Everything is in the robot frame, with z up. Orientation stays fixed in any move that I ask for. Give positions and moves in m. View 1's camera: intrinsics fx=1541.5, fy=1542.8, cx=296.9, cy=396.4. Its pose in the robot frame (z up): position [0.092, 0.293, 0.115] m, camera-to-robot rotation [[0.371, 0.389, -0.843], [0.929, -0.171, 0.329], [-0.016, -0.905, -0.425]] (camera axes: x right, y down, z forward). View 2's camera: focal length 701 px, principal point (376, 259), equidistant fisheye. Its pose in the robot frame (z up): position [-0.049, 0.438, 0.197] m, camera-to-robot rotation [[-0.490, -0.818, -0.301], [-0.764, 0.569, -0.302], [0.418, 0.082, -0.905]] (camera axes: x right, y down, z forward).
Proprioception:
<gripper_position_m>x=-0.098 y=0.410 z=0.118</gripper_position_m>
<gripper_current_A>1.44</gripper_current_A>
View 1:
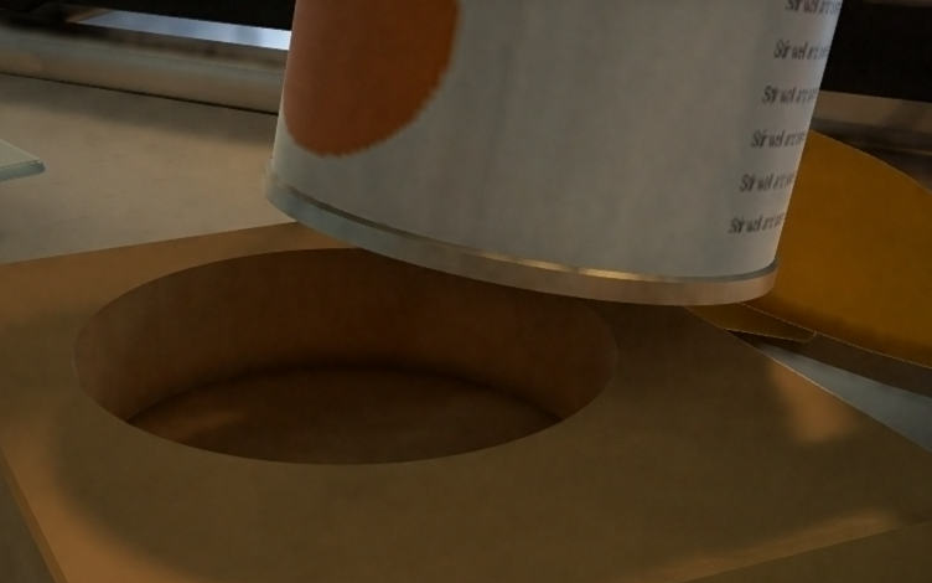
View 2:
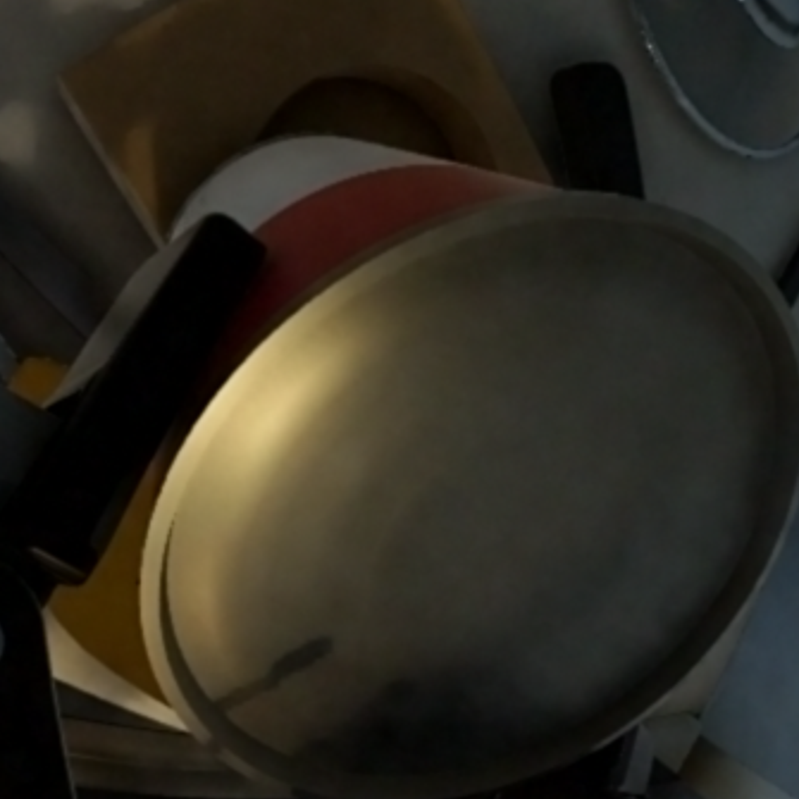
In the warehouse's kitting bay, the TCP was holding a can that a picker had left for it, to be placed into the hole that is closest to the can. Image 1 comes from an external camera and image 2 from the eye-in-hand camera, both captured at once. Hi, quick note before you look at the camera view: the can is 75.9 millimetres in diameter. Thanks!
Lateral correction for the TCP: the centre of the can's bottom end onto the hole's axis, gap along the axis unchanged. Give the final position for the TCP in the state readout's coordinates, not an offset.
x=-0.094 y=0.380 z=0.118
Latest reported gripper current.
1.44 A
